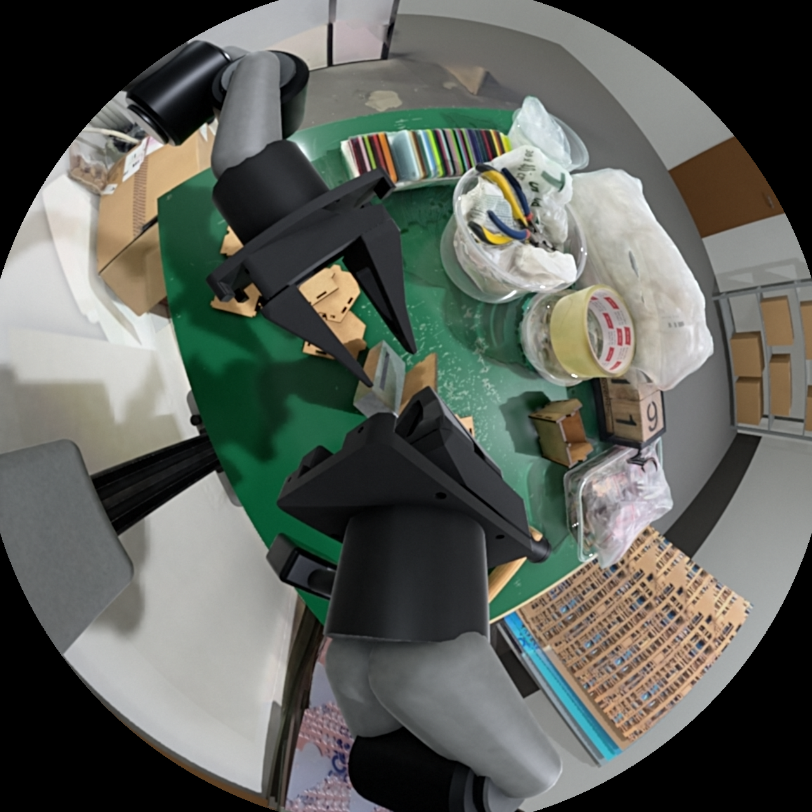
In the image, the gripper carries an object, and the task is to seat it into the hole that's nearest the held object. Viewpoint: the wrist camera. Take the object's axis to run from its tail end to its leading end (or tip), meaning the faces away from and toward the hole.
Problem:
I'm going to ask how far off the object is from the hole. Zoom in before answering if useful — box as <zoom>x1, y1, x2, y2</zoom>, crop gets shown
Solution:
<zoom>290, 340, 460, 510</zoom>
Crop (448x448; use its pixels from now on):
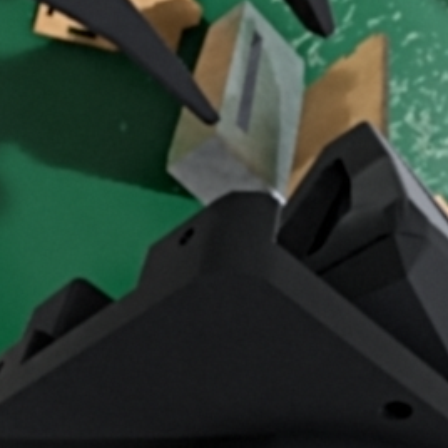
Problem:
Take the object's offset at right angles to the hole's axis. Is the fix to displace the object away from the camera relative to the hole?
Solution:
Yes
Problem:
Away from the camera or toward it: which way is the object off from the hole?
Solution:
toward
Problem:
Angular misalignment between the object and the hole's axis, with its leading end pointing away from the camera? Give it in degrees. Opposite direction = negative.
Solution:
7
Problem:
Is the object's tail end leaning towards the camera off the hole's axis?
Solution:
Yes
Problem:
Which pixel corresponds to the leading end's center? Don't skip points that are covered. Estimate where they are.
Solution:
[298, 145]
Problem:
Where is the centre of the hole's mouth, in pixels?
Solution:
[251, 76]
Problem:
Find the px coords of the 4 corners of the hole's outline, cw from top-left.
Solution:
[254, 28], [263, 38], [247, 136], [235, 124]
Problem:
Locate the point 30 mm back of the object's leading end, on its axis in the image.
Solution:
[382, 87]
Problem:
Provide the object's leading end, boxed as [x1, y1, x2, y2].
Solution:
[284, 89, 310, 213]
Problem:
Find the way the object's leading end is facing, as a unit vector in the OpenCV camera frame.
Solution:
[-0.73, 0.48, 0.49]
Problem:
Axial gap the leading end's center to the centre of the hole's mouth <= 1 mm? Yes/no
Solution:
No
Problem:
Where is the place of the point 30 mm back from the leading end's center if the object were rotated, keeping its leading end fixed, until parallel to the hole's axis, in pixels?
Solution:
[386, 86]
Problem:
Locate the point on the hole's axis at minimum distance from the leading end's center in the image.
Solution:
[267, 63]
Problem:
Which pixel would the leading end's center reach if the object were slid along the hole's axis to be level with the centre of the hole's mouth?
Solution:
[280, 157]
